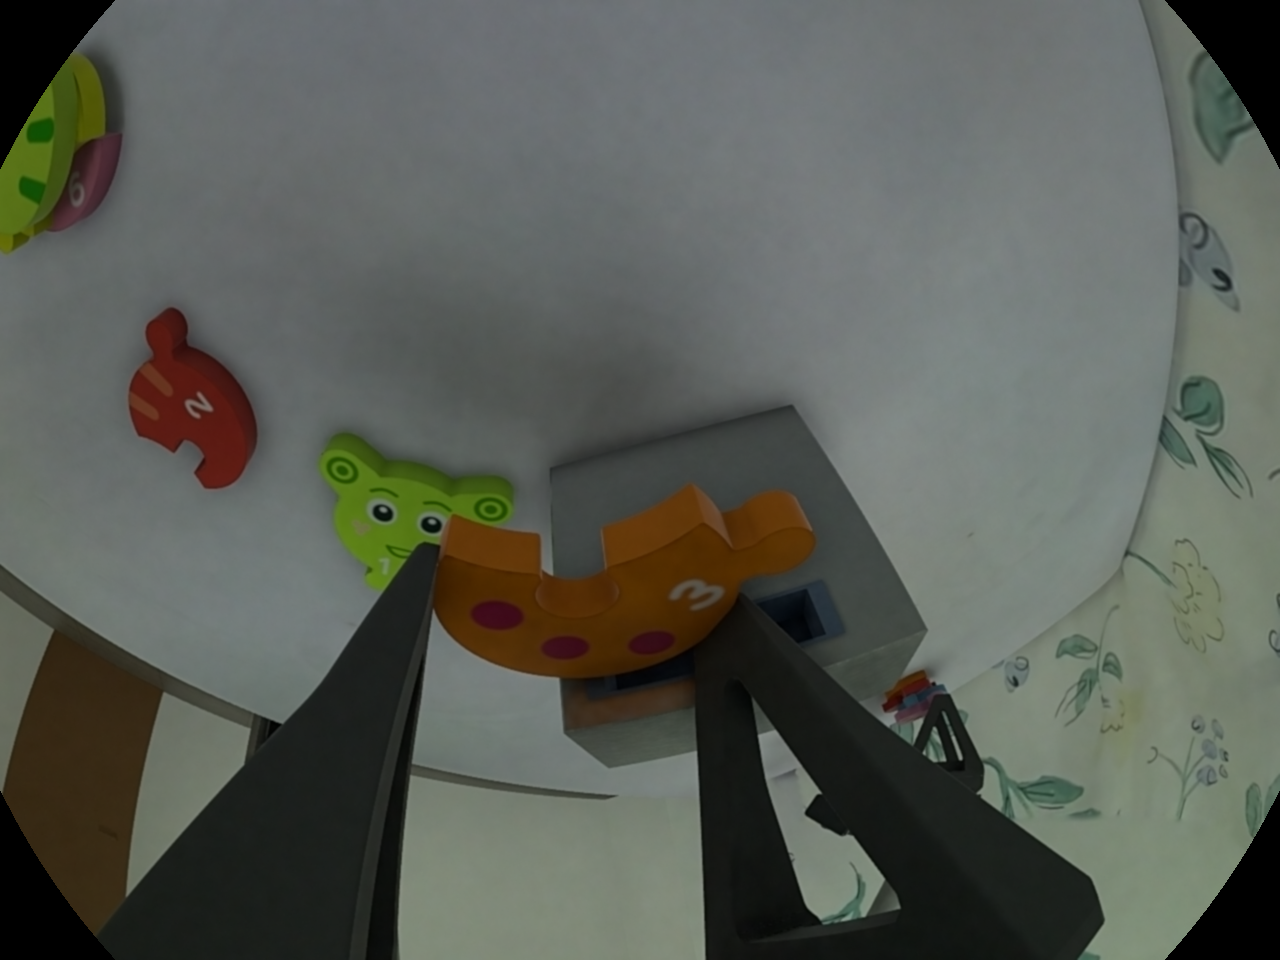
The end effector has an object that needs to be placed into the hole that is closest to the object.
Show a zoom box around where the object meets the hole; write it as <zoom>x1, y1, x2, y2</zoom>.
<zoom>360, 260, 930, 830</zoom>
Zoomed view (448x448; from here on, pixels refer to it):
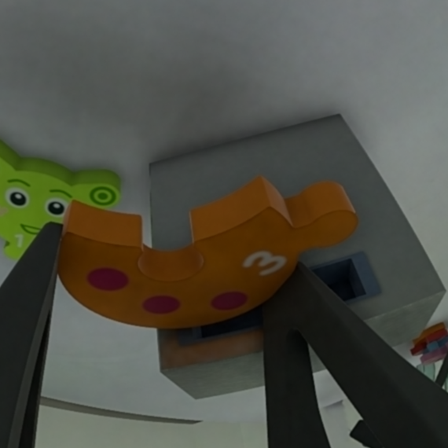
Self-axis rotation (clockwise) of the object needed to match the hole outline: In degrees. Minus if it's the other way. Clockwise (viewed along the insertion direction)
0
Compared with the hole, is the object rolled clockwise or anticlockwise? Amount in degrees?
0°
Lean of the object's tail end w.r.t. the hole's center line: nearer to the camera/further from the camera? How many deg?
1° further
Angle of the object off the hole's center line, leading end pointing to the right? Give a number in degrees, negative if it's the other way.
1
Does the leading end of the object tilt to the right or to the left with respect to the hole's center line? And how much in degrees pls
1° right
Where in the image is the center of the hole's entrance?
[275, 299]
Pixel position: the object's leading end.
[208, 310]
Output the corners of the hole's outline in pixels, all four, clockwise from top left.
[188, 300], [351, 257], [366, 294], [193, 340]
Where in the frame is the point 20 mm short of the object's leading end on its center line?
[184, 270]
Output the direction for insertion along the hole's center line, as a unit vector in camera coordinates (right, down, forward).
[0.21, 0.70, 0.68]
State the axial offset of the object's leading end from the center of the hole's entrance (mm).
2.2
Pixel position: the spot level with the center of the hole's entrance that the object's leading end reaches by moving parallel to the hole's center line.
[210, 313]
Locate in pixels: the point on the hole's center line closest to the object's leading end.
[275, 296]
